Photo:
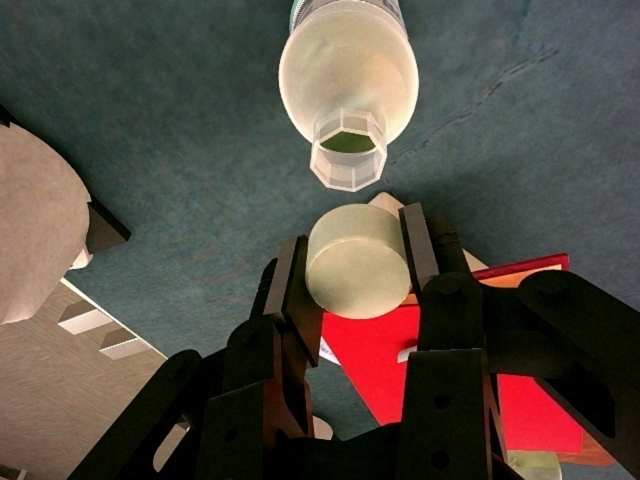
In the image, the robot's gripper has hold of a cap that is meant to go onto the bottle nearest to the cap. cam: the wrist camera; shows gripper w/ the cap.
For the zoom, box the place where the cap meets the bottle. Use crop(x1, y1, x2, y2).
crop(230, 100, 500, 370)
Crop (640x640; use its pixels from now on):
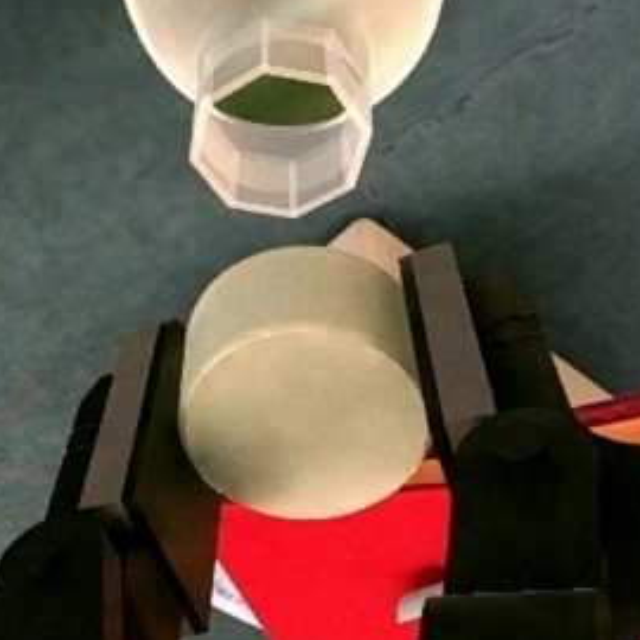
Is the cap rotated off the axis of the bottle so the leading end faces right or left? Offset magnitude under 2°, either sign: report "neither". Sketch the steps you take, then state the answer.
Leading end at [303, 350]
10 mm back along its center line: [304, 395]
If it were straight, that would be at [305, 406]
The difference has a component of 0.4 px left
At about 8.01 px/mm, that's 0.4 / 8.01 = 0.0 mm
Its rear end leans asin(0.0 / 10) = 0° that way
Answer: neither
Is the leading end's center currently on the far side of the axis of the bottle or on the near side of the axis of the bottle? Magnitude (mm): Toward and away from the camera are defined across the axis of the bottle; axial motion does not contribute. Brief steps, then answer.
Leading end at [303, 350], bottle at [279, 146]
Gap along the axis ≈ 26.6 mm
Pushed straight on, it lands at [301, 225]
Its miss has a component of 80.0 px to the far side
Scale that way ≈ 5.57 px/mm
Offset = 80.0 / 5.57 = 14.4 mm
Answer: 14.4 mm to the far side
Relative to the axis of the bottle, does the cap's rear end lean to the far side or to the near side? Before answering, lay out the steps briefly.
If it were straight, the cap would be seen about 45° from end-on
It's seen about 35° from end-on
Its rear end leans 45 - 35 = 10° to the near side, so its leading end points to the far side
Answer: near side
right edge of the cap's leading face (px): [424, 349]
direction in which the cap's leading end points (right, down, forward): [0.06, -0.55, 0.83]
